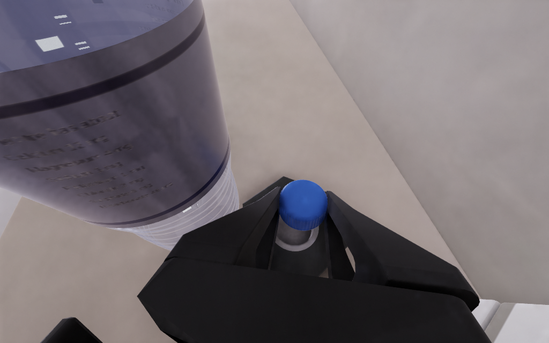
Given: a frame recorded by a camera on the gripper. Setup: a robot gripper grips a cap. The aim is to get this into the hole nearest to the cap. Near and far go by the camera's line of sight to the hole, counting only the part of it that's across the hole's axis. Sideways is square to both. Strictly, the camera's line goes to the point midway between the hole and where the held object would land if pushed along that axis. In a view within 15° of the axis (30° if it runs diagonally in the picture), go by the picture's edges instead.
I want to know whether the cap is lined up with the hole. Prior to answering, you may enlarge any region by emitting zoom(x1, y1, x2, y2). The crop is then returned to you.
zoom(240, 160, 350, 270)
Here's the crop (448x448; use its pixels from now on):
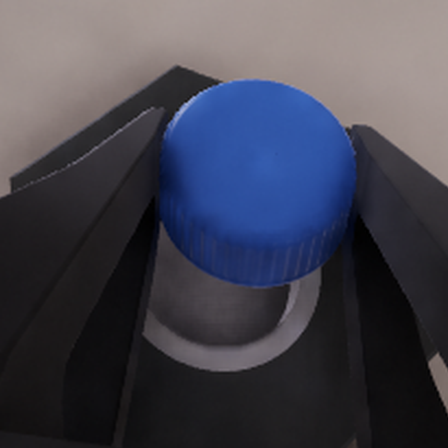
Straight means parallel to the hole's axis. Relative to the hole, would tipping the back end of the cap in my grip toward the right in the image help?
Yes
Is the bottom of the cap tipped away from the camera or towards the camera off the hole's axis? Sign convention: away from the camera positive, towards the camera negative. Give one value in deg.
-3
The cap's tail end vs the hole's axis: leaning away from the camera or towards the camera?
Away
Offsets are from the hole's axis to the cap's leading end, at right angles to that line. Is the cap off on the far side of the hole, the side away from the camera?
Yes
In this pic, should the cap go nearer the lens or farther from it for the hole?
Nearer
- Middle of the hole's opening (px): (217, 259)
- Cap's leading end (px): (252, 197)
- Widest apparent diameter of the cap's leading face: 191 px
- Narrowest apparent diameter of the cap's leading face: 167 px
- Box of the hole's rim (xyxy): [133, 180, 300, 347]
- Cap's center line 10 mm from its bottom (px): (256, 164)
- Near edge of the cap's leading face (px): (208, 275)
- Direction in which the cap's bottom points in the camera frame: [0.05, 0.63, 0.77]
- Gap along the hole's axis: 22.0 mm
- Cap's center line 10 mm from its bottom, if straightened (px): (265, 172)
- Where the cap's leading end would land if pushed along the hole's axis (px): (228, 240)
